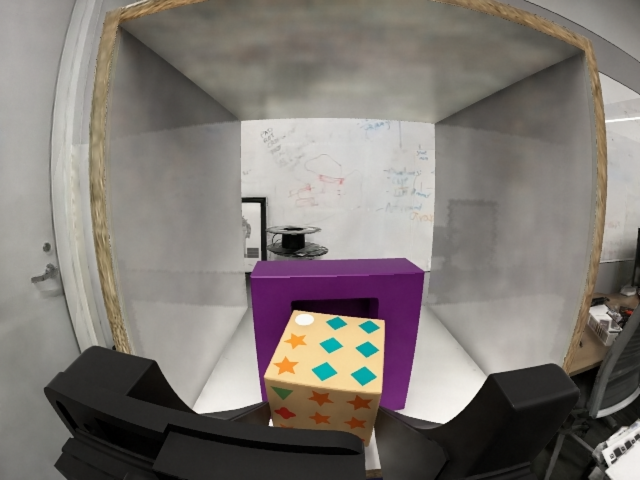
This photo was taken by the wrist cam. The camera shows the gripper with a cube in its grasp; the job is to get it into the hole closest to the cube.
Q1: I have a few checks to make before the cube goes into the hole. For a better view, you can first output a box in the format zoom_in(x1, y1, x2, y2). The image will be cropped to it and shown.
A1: zoom_in(240, 260, 450, 470)
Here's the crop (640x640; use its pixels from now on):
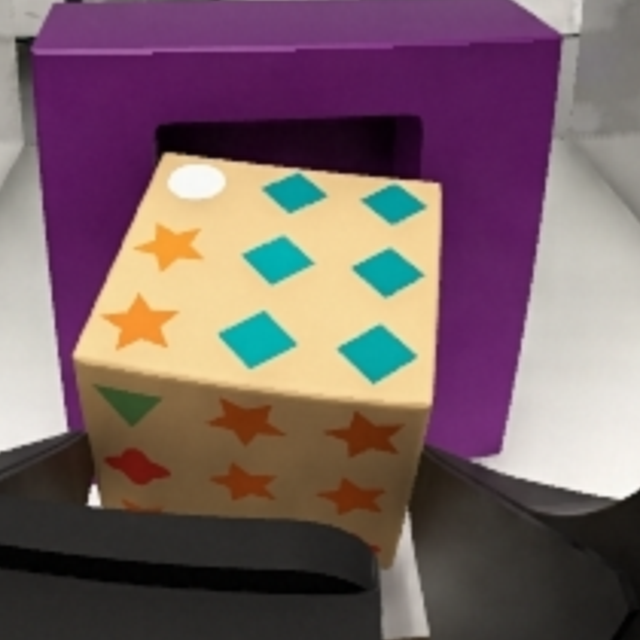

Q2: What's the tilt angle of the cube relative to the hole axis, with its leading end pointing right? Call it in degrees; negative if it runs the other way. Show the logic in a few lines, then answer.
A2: Leading end at (295, 266)
50 mm back along its center line: (254, 447)
If it were straight, that would be at (333, 410)
The difference has a component of 87.5 px left
At about 5.7 px/mm, that's 87.5 / 5.7 = 15.4 mm
Its rear end leans asin(15.4 / 50) = 18° that way, so its leading end points right
So: +18

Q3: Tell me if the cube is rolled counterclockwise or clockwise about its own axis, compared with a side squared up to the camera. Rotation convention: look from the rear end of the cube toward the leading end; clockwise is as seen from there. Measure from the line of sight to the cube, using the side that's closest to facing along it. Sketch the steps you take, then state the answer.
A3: Across its leading end, its midline runs from (169, 248) to (424, 279)
Square to the camera, that would run from (170, 238) to (422, 289)
So it's rolled about 6° counterclockwise
So: counterclockwise

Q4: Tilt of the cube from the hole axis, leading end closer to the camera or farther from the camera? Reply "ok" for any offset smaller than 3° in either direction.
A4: closer

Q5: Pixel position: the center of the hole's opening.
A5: (288, 239)

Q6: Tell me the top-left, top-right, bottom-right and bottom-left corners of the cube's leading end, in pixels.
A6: (164, 148), (442, 178), (409, 362), (174, 332)

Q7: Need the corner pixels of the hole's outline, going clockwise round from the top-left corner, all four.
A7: (152, 122), (425, 113), (406, 334), (161, 348)

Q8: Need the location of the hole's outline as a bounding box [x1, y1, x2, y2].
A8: [152, 113, 425, 348]

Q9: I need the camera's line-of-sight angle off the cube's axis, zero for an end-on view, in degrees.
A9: 44°

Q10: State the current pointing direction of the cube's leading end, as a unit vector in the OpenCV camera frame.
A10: [0.19, -0.38, 0.90]

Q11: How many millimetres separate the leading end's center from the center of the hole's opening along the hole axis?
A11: 13.3 mm

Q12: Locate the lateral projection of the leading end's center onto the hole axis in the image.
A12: (296, 268)

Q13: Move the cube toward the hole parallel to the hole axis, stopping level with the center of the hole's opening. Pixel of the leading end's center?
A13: (288, 237)
